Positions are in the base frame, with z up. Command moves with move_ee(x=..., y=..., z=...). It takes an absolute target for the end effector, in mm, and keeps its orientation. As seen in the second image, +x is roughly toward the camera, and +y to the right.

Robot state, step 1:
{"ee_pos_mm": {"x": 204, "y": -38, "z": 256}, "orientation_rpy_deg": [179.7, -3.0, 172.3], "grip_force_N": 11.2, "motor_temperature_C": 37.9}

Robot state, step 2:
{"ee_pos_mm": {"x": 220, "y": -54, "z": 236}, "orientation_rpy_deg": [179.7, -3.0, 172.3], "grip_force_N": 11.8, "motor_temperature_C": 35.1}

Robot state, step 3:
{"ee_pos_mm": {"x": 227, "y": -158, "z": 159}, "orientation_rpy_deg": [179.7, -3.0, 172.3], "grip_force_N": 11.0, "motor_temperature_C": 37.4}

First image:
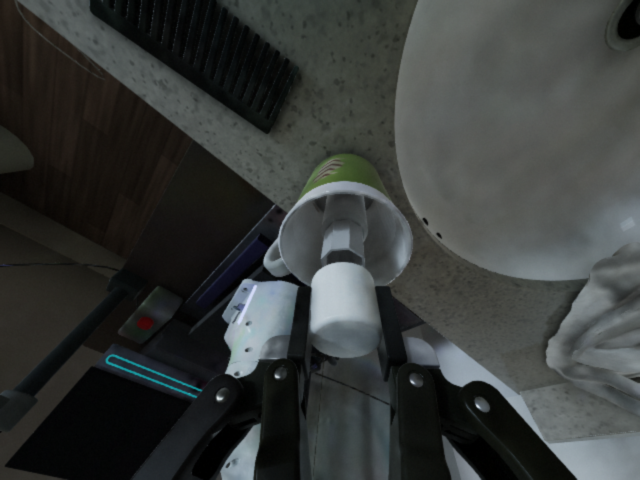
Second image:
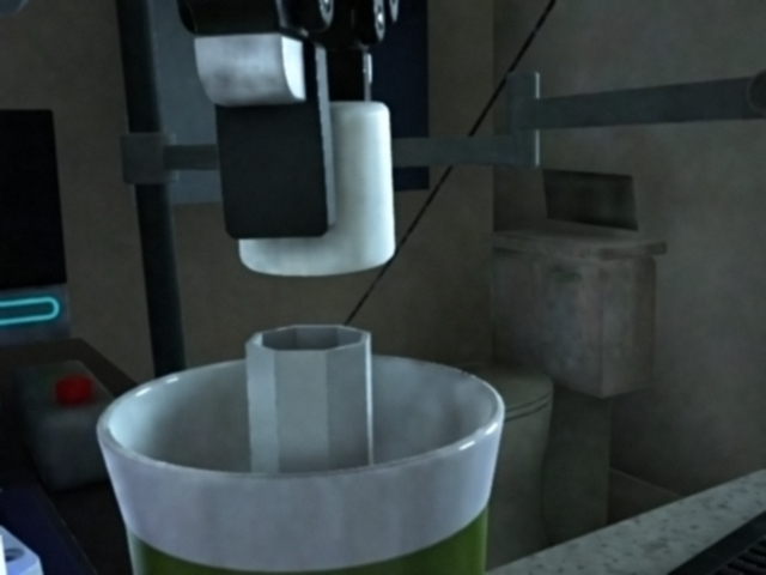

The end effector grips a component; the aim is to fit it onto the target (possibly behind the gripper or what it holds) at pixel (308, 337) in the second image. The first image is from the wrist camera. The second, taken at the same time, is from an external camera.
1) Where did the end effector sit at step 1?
{"x": 204, "y": -38, "z": 256}
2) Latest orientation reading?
[179.7, -3.0, 172.3]
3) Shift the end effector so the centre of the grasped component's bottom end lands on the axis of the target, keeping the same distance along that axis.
move_ee(x=227, y=-161, z=159)
